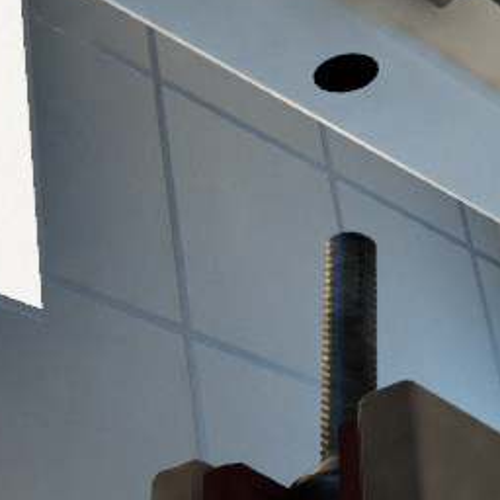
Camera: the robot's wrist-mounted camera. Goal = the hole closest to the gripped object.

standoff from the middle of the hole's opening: 17.4 mm
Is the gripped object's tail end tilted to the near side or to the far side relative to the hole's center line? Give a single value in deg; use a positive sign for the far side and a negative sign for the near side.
-5
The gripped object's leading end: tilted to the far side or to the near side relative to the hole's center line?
far side
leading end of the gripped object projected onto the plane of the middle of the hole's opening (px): [321, 87]
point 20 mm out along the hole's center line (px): [381, 252]
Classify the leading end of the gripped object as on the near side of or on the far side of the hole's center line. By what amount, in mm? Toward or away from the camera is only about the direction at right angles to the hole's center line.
far side, 1.7 mm
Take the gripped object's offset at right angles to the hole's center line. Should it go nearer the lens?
Yes
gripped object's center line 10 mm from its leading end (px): [349, 337]
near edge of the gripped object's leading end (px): [347, 227]
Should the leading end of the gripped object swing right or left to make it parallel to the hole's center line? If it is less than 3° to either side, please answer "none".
left
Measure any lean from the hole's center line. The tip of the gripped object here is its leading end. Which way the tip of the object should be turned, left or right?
It should be turned to the left.
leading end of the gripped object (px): [350, 242]
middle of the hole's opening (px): [346, 73]
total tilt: 10°
